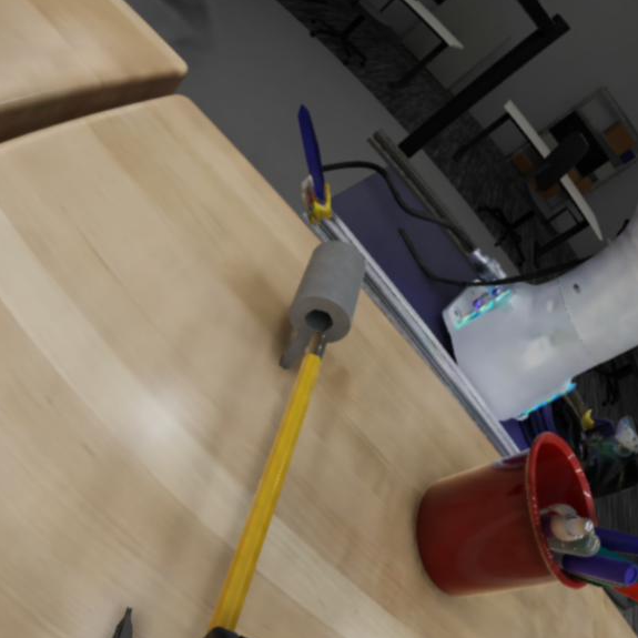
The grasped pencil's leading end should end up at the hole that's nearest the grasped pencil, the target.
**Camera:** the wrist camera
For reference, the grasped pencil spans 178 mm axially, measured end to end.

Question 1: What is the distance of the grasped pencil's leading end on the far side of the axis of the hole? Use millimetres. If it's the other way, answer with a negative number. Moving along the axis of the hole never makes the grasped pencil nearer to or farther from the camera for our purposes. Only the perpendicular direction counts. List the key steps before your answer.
Leading end at (320, 335), hole at (319, 320)
Gap along the axis ≈ 11.0 mm
Pushed straight in, it lands at (326, 319)
Its miss has a component of 3.5 px towards the camera
Scale that way ≈ 1.55 px/mm
Offset = 3.5 / 1.55 = 2.3 mm
Answer: -2.3
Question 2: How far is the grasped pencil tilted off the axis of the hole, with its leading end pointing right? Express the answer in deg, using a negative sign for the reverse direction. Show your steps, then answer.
Leading end at (320, 335)
50 mm back along its center line: (290, 427)
If it were straight, that would be at (291, 429)
The difference has a component of 1.4 px left
At about 2.69 px/mm, that's 1.4 / 2.69 = 0.5 mm
Its back end leans asin(0.5 / 50) = 1° that way, so its leading end points right
Answer: 1
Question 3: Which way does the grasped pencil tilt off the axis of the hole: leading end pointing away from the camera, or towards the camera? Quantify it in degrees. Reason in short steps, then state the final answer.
If it were straight, the grasped pencil would be seen about 47° from end-on
It's seen about 46° from end-on
Its back end leans 47 - 46 = 1° towards the camera, so its leading end points away from the camera
Answer: away, 1 degree
